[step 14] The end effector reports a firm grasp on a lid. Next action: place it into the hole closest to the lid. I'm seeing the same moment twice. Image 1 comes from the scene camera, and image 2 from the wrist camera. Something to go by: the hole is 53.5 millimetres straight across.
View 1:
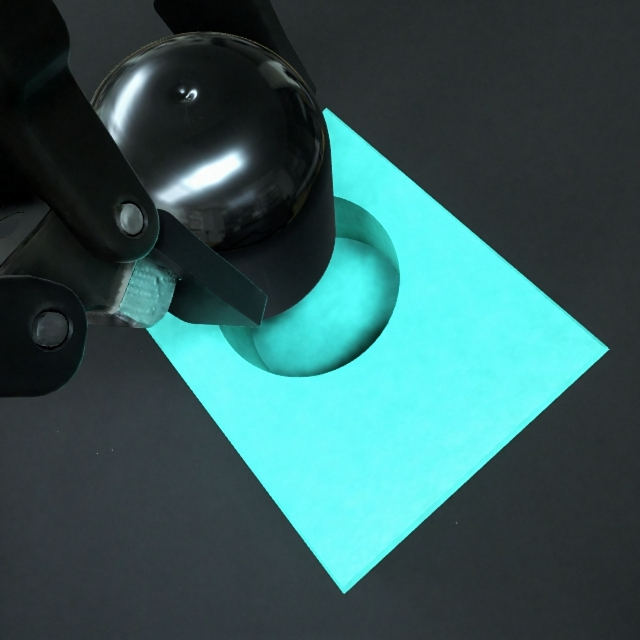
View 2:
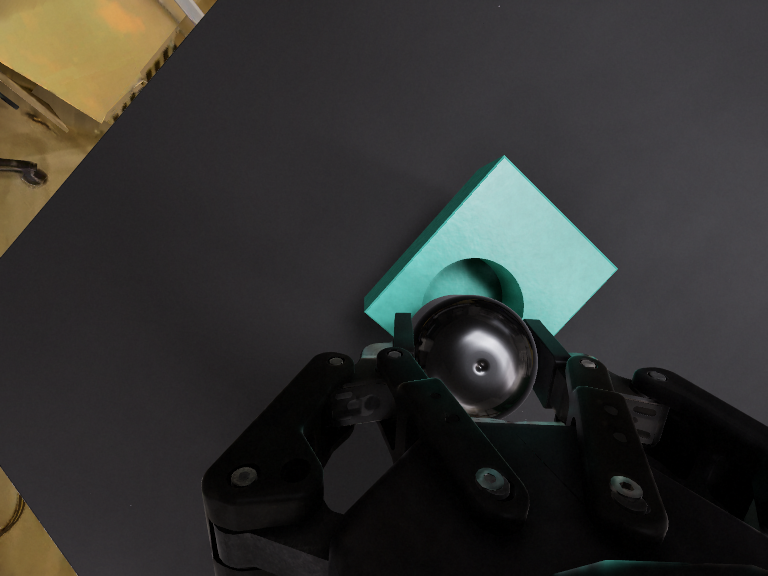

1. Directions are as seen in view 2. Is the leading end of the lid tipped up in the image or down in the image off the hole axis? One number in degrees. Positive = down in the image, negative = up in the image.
10
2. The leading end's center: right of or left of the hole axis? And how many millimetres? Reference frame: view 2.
Left, 10 mm
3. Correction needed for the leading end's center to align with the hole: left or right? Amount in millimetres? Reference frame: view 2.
Right, 10 mm
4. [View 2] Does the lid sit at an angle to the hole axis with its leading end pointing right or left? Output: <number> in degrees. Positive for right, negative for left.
4
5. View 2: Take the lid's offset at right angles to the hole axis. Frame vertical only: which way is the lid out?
Toward the bottom
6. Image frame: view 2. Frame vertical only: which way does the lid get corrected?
Toward the top
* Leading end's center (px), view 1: (239, 233)
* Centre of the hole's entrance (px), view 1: (302, 281)
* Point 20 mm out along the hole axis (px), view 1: (280, 253)
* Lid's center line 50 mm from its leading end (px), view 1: (187, 104)
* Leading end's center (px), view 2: (456, 347)
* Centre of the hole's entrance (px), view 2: (473, 309)
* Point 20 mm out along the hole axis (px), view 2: (485, 318)
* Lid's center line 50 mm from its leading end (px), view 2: (479, 365)
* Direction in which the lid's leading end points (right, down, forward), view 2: [0.03, 0.03, 1.00]
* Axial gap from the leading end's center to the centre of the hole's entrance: 8 mm
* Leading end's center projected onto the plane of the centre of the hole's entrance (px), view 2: (452, 342)
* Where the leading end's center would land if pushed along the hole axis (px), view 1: (250, 245)
